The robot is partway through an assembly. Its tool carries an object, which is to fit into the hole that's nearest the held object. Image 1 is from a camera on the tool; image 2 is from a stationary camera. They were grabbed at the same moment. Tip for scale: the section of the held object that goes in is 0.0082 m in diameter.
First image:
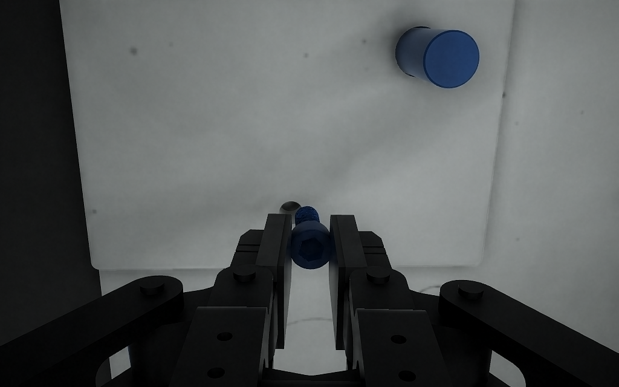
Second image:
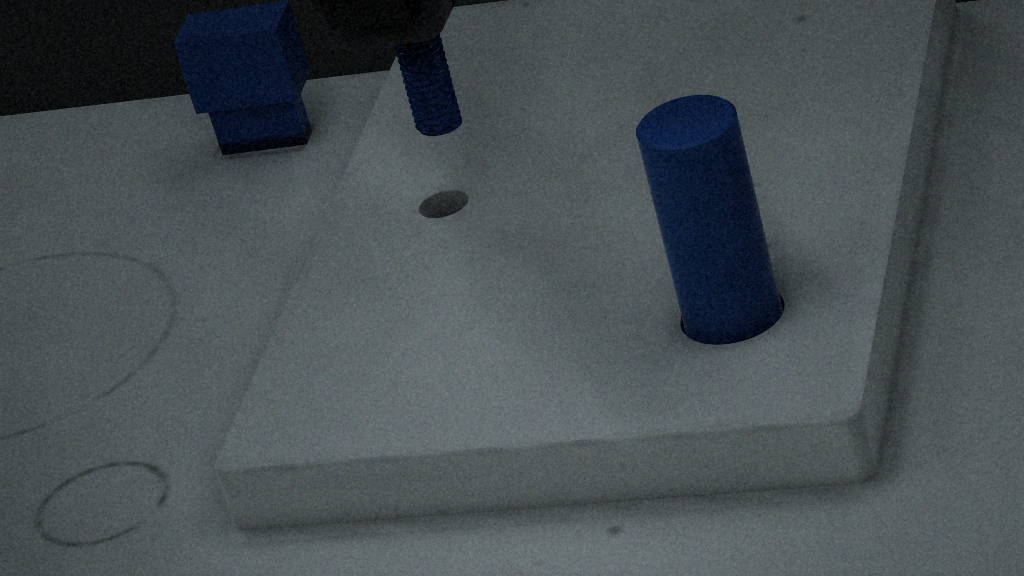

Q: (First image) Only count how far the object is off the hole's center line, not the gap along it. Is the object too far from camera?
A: No
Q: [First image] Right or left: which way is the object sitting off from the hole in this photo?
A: right
